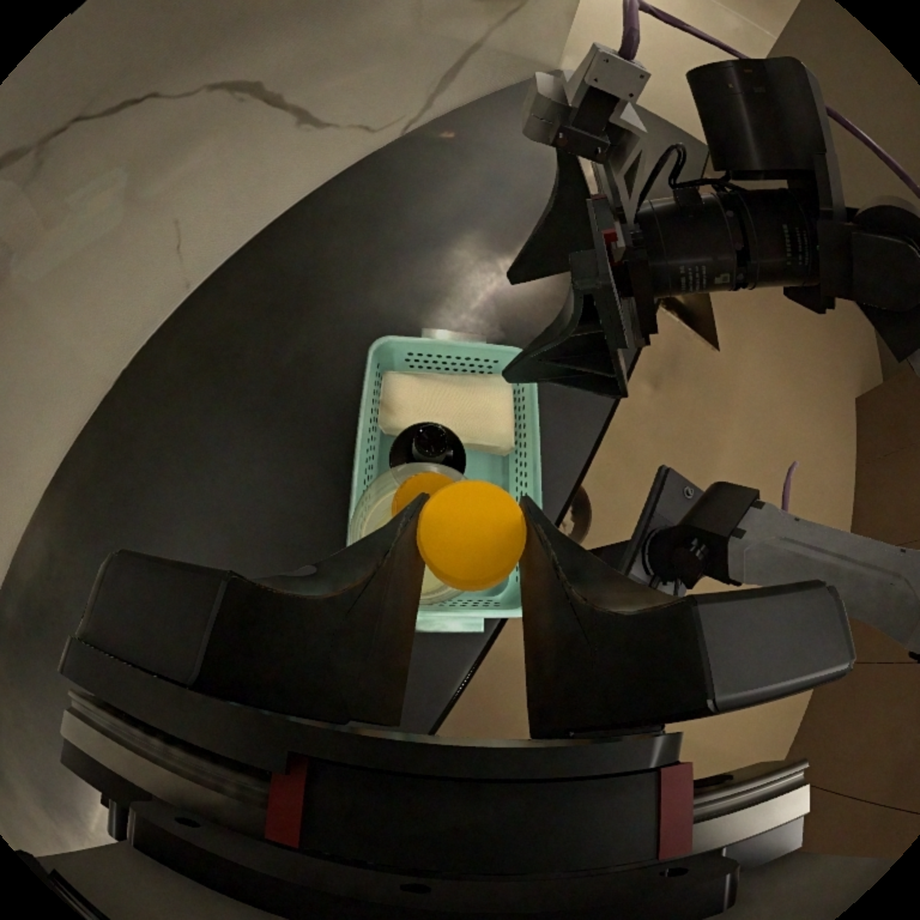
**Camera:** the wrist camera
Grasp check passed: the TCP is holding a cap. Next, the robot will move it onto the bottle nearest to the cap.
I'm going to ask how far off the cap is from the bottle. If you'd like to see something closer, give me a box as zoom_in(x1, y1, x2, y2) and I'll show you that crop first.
zoom_in(320, 410, 570, 660)
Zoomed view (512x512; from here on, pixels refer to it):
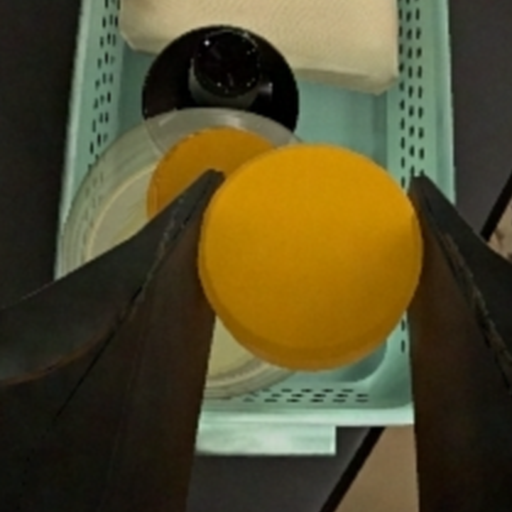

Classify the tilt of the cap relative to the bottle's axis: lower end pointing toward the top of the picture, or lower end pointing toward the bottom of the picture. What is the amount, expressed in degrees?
down, 8 degrees

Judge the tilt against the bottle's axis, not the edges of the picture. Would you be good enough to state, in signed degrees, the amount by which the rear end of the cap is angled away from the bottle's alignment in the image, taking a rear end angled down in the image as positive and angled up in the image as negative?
-8°

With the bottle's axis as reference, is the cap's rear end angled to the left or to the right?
left

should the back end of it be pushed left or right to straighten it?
right

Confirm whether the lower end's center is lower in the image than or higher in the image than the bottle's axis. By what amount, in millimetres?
lower, 16.4 mm

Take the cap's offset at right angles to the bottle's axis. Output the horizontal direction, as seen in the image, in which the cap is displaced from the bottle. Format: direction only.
right

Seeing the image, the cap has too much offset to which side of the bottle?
The right
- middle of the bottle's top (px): [227, 196]
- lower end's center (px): [310, 270]
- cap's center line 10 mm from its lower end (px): [309, 254]
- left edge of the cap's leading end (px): [208, 273]
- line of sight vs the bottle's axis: 12 degrees
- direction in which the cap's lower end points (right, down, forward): [0.04, 0.43, 0.90]

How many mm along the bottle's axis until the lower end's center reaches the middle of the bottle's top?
Can't tell exactly when looking along the axis: roughly 21 to 38 mm. A side view would help.
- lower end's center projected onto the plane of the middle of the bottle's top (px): [290, 283]
